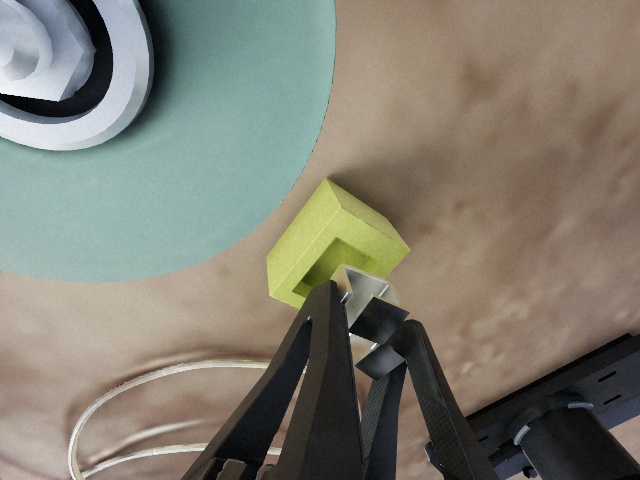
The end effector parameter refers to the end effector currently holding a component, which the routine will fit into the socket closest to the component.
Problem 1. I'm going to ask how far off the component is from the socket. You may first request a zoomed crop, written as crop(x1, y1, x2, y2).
crop(250, 160, 430, 340)
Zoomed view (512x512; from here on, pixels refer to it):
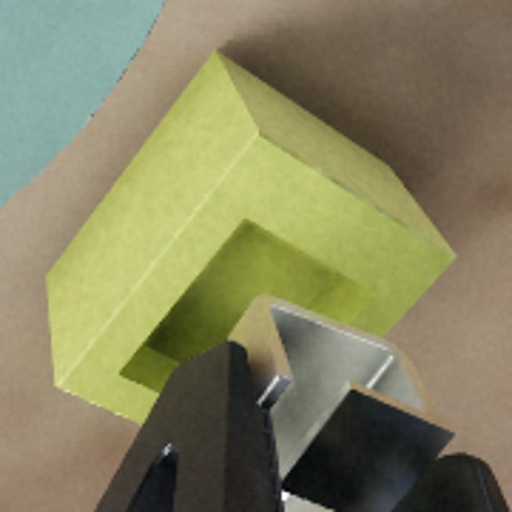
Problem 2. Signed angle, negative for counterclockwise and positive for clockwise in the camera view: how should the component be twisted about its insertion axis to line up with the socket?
8°
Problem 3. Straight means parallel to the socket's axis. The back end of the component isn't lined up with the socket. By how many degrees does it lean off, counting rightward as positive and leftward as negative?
-2°
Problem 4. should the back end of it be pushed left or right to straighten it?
right
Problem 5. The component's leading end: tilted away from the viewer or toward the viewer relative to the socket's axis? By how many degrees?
1° toward
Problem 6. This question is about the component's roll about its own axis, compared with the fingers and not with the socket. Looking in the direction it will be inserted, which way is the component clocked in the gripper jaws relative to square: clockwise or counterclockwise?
Counterclockwise
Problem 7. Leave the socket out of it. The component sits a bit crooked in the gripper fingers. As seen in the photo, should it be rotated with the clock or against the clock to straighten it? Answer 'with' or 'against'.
with
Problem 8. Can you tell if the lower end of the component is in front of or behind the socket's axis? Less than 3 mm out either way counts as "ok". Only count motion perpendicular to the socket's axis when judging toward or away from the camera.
ok
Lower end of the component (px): (269,400)
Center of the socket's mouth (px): (247,334)
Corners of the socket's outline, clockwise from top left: (244,217), (376,294), (249,435), (117,374)
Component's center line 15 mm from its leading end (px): (293,476)
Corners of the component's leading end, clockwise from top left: (255,287), (400,344), (282,496), (143,454)
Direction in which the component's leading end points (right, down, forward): [-0.14, -0.52, 0.84]
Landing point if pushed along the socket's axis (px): (245,331)
